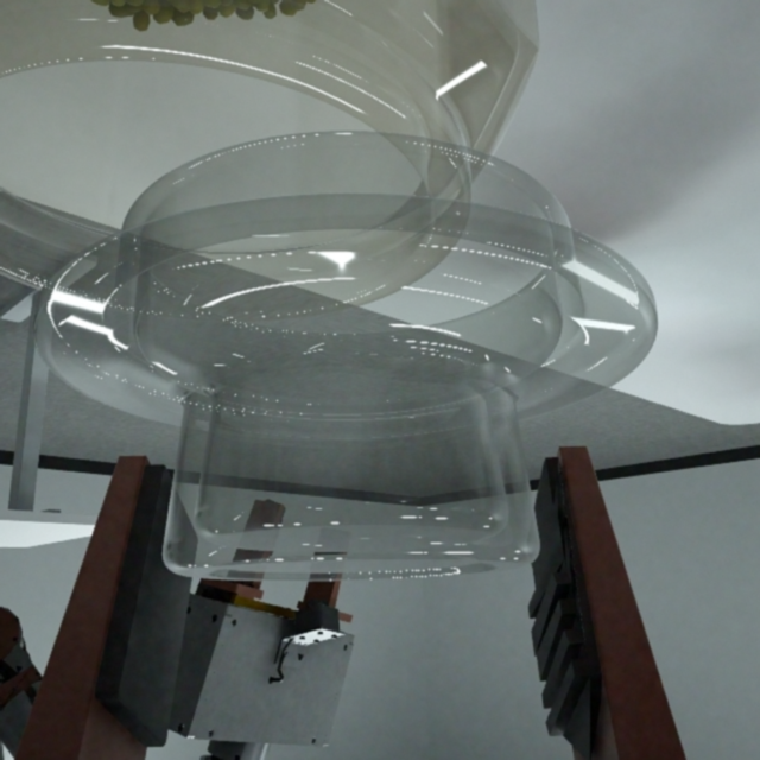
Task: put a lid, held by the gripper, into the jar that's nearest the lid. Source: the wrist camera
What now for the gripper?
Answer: Move the lid 2.73 cm left. Then push it straight in.
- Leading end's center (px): x=349, y=259
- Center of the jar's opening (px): x=194, y=227
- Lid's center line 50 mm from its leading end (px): x=353, y=544
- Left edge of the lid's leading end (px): x=124, y=250
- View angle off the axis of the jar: 63 degrees
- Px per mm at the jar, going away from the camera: 2.7
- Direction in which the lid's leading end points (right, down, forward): [-0.02, -0.95, 0.30]
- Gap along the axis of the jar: 0.48 cm
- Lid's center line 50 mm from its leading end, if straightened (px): x=351, y=544
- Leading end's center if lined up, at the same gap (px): x=192, y=252
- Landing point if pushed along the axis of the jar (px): x=348, y=235
